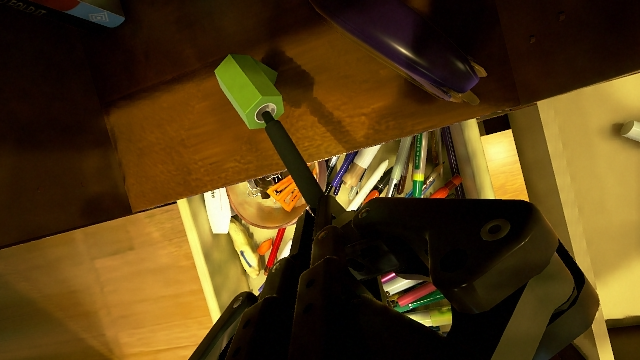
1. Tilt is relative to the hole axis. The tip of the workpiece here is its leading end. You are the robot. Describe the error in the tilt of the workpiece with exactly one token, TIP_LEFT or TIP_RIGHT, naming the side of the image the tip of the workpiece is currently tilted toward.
TIP_RIGHT

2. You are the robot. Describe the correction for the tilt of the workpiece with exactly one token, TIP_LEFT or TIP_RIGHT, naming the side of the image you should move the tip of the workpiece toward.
TIP_LEFT

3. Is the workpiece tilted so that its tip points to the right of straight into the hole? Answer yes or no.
yes
